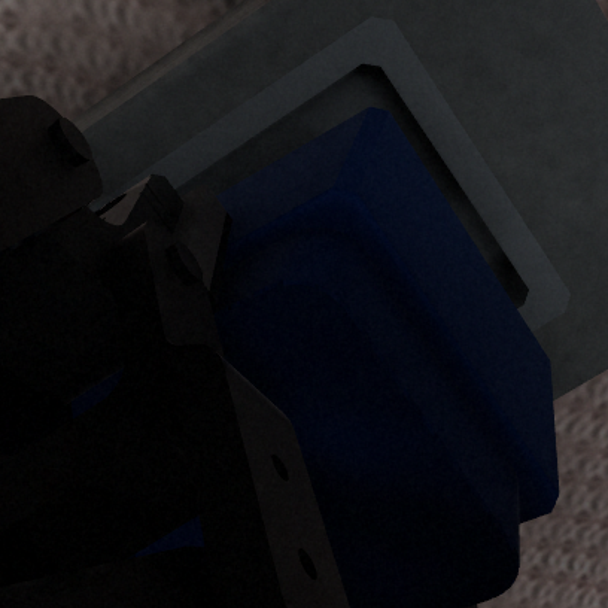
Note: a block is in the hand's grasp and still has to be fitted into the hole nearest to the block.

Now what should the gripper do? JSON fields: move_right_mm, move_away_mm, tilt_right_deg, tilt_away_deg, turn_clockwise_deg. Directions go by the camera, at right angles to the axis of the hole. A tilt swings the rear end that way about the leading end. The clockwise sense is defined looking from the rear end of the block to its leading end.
{"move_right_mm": 0.1, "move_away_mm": -1.1, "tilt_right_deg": 14, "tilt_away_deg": -2, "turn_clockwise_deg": 0}
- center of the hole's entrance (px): (324, 267)
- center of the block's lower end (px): (329, 309)
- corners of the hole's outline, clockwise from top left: (105, 235), (373, 55), (534, 298), (282, 450)
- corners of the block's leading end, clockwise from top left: (113, 254), (382, 97), (556, 367), (285, 482)
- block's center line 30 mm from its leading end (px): (295, 405)
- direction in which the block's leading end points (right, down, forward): [0.20, -0.38, 0.91]
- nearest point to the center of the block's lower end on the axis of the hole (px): (329, 304)
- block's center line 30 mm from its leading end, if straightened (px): (339, 397)
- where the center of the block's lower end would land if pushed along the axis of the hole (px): (324, 272)
